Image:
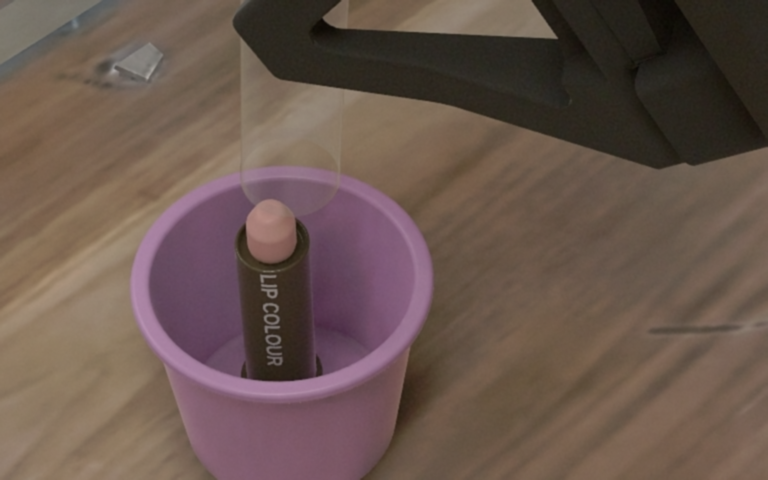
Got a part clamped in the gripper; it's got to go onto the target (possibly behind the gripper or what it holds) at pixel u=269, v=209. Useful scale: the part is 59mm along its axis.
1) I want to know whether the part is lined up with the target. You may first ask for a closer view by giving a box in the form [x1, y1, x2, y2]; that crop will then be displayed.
[130, 0, 400, 270]
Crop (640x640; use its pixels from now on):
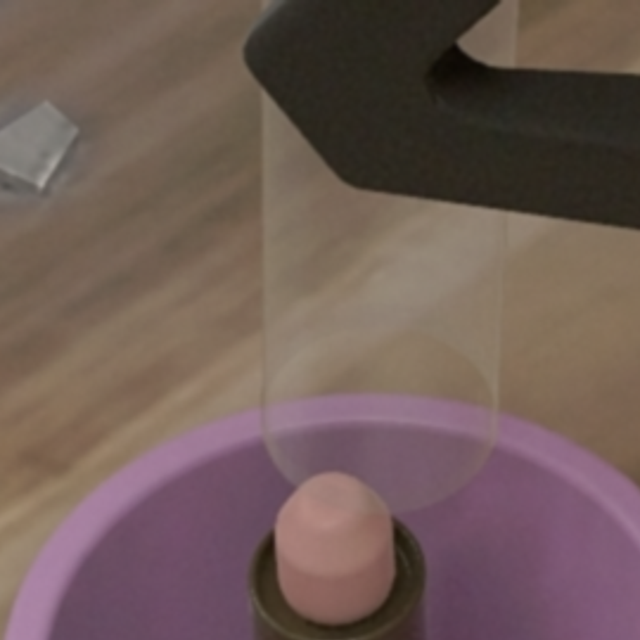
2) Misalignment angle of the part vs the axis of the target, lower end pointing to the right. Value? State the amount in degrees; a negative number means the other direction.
-3
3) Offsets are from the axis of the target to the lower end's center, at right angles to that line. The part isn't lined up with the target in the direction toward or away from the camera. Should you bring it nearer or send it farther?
Farther
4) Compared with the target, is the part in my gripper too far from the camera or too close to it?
It's too close to the camera.
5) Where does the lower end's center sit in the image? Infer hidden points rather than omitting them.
[380, 419]
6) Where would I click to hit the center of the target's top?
[330, 496]
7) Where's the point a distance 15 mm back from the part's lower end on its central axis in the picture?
[383, 291]
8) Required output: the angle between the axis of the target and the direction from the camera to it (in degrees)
42
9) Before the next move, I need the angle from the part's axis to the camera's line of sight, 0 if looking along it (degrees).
42
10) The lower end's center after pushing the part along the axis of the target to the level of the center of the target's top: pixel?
[386, 527]
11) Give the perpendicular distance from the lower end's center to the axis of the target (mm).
5.9
